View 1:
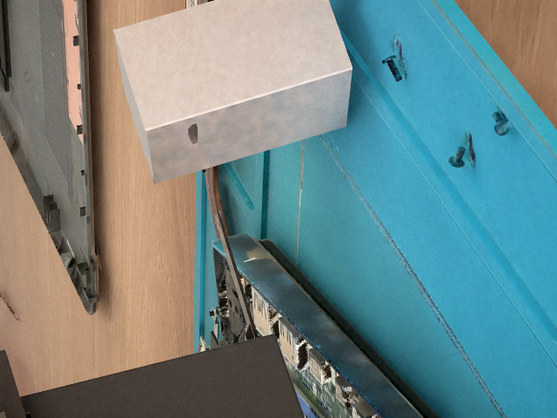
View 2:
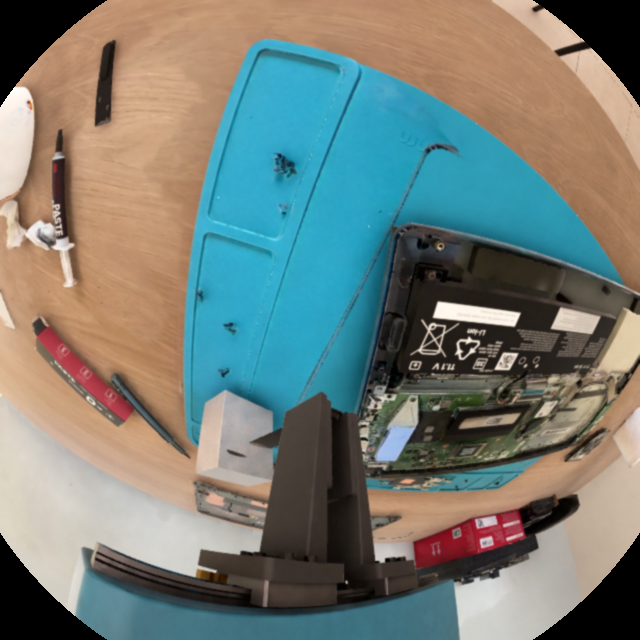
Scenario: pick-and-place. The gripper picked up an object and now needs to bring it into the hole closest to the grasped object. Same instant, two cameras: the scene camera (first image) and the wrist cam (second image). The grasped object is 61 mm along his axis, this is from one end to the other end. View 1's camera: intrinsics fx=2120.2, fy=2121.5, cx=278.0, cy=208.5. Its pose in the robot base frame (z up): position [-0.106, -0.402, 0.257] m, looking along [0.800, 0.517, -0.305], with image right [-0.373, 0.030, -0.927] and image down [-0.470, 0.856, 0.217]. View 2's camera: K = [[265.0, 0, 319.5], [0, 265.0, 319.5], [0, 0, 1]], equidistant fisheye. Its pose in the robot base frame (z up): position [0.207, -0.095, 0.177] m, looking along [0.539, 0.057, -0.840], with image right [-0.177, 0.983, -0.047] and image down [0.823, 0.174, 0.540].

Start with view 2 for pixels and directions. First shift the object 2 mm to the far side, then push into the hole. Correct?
Not yet. Tilt the object's back end 5 degrees to the far side, pivoting on its leading end. Then make that move, and guide it straight in.
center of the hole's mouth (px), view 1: (193, 134)
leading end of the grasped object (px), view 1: (217, 218)
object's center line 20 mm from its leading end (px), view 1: (237, 286)
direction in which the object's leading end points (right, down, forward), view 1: [-0.27, -0.89, 0.36]
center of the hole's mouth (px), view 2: (236, 454)
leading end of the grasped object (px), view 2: (258, 446)
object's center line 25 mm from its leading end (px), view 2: (286, 435)
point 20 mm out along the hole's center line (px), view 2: (255, 447)
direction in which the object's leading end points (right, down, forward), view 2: [-0.72, 0.54, 0.44]
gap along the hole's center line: 25 mm
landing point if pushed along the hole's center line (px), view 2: (234, 454)
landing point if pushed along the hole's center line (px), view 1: (189, 133)
